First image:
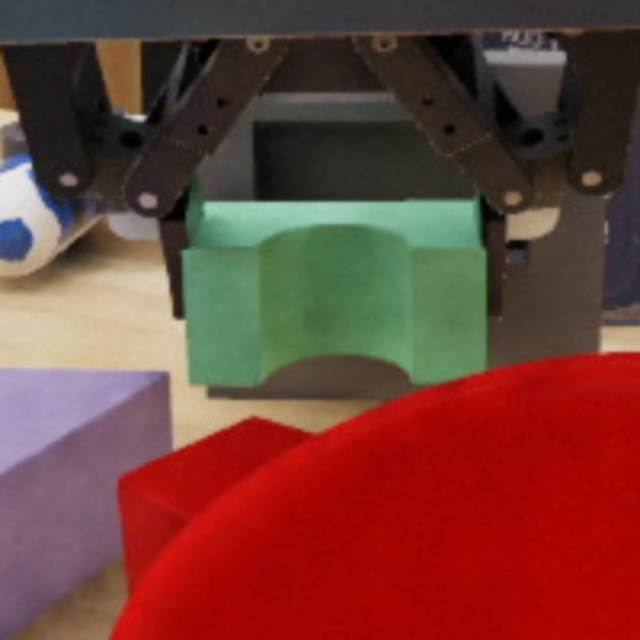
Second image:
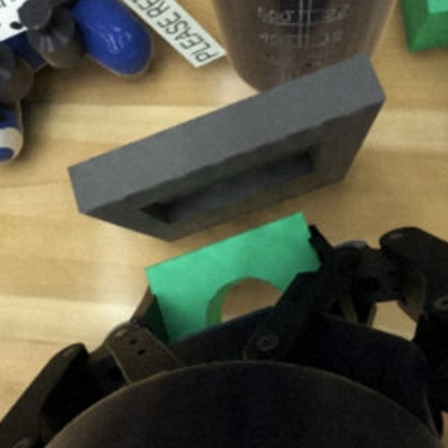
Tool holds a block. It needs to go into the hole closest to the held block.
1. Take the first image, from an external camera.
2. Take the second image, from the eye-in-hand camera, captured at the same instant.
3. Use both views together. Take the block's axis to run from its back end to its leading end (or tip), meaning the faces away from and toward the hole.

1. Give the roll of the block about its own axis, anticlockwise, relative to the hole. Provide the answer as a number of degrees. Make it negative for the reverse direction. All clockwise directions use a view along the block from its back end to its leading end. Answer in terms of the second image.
+0.8
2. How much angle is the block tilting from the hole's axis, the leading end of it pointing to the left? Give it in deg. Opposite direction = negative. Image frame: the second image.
+0.4
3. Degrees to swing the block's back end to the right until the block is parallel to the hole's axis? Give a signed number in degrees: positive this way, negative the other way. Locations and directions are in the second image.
-0.4
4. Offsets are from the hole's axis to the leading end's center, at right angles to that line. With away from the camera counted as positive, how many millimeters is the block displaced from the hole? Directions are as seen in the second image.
15 mm
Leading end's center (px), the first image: [343, 264]
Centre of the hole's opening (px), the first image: [392, 192]
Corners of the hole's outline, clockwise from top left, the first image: [252, 120], [533, 122], [529, 263], [255, 261]
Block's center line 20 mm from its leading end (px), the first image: [339, 292]
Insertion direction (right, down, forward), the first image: [0.00, -0.21, 0.98]
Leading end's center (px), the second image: [228, 243]
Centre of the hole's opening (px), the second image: [235, 188]
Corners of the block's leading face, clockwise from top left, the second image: [143, 268], [301, 210], [300, 222], [170, 269]
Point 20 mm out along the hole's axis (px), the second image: [249, 230]
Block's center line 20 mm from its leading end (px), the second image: [241, 283]
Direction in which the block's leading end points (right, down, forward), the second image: [-0.33, -0.93, 0.15]
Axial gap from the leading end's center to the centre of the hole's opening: 20 mm
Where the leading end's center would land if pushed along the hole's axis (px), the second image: [215, 204]
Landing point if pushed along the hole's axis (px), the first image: [348, 240]
